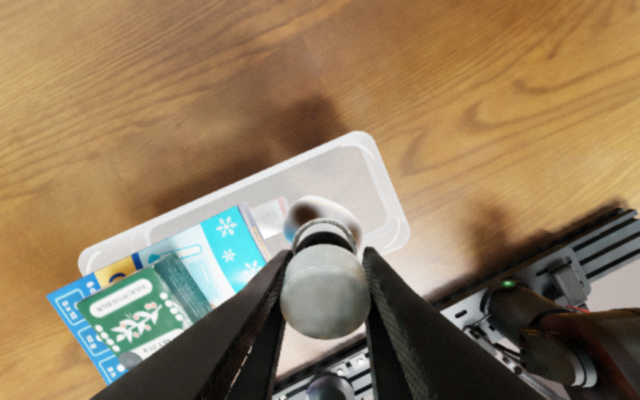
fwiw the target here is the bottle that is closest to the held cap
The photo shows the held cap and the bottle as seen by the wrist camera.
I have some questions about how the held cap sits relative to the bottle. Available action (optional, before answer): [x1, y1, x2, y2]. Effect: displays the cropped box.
[230, 200, 370, 340]
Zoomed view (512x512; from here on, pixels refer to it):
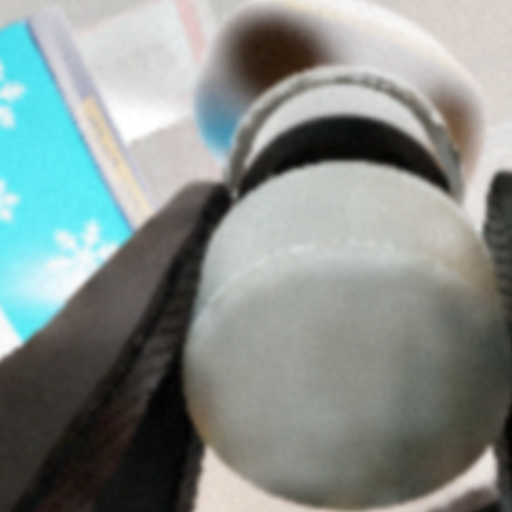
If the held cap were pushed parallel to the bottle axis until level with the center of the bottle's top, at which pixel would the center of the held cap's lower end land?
(347, 275)
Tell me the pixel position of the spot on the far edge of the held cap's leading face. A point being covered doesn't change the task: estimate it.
(353, 408)
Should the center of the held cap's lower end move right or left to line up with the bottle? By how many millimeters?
0 mm
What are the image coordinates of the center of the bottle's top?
(344, 226)
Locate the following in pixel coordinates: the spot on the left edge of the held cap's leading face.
(202, 293)
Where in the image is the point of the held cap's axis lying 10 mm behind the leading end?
(347, 359)
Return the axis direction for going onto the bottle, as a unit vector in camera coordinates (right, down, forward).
[0.01, -0.08, 1.00]
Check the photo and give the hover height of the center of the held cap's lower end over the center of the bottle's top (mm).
4 mm
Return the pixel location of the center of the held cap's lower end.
(347, 291)
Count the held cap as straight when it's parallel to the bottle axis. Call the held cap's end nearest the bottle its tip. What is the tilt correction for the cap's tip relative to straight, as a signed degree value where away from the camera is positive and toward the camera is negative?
+13°
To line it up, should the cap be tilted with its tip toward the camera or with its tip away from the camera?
Tilt it 13° with its tip away from the camera.
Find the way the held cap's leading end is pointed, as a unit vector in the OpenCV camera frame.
[0.02, -0.31, 0.95]
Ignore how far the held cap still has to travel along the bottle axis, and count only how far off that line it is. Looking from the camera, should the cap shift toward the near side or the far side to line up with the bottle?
Near side
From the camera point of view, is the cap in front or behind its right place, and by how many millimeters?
Behind, 6 mm
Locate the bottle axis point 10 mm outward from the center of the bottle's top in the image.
(345, 262)
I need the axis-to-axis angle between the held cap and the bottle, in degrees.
13°
